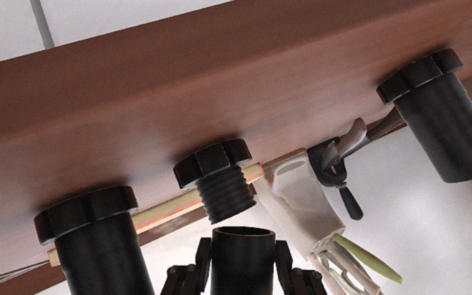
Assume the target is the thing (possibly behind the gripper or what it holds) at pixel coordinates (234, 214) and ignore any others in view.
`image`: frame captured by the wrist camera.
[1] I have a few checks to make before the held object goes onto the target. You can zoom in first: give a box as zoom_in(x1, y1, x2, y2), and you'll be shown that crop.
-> zoom_in(190, 165, 320, 295)
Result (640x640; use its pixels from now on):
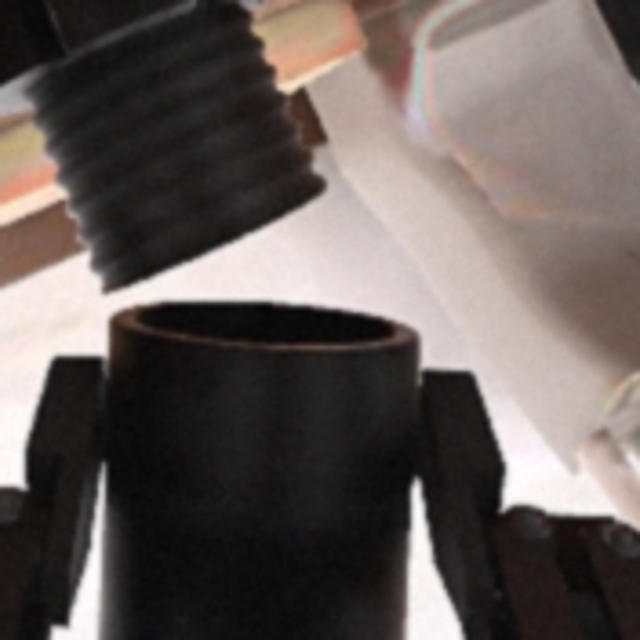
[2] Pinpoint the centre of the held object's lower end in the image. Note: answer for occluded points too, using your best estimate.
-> (264, 321)
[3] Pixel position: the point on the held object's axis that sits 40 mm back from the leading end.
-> (251, 632)
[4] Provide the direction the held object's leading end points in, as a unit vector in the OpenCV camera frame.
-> [0.05, -0.98, 0.17]
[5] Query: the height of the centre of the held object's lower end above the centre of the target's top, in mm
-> 12.6 mm
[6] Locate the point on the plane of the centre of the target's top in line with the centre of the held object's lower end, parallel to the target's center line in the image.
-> (228, 236)
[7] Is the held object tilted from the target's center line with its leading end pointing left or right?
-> Right
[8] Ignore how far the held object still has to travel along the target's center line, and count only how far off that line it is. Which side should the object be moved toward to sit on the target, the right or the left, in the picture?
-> left
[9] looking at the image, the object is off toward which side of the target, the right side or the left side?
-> the right side
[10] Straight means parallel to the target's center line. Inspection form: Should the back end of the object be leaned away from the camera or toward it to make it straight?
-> The back end should be leaned 2° toward the camera.
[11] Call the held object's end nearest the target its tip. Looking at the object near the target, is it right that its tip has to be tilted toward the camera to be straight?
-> No
